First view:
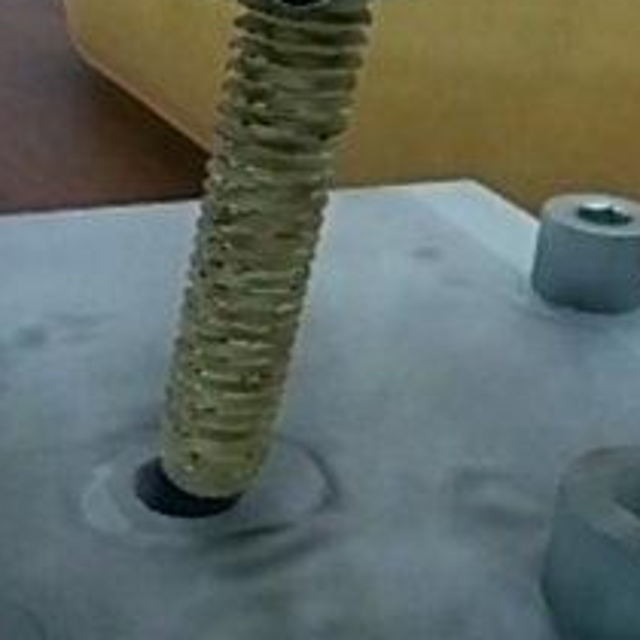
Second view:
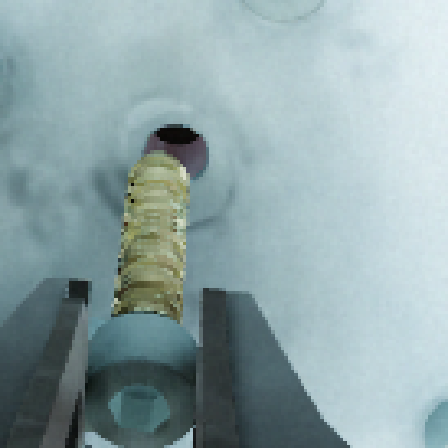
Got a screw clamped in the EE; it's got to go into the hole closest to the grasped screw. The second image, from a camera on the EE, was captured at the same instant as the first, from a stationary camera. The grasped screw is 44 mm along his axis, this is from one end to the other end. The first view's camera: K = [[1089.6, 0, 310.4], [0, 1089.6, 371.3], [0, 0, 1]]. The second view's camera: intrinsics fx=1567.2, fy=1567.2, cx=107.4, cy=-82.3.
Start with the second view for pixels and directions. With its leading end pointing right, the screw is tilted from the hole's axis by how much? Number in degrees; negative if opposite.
+0.1
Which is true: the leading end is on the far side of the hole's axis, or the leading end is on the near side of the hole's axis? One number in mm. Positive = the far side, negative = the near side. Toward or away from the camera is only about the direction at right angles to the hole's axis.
+2
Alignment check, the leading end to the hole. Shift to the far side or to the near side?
near side
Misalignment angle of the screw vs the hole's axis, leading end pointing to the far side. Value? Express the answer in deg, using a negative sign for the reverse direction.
-8.9
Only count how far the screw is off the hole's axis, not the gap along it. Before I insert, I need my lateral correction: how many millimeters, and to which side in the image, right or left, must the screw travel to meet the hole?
2 mm, right
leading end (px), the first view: [208, 474]
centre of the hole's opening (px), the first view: [190, 483]
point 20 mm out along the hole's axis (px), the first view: [193, 228]
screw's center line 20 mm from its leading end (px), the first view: [263, 213]
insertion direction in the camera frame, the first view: [-0.06, 0.88, 0.47]
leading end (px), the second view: [157, 172]
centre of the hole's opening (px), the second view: [175, 154]
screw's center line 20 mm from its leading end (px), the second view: [149, 268]
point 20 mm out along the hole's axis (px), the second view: [171, 225]
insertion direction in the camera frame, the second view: [0.07, -0.27, 0.96]
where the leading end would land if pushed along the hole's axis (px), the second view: [158, 164]
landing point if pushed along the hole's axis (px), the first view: [207, 502]
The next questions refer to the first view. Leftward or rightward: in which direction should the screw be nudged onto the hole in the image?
Leftward
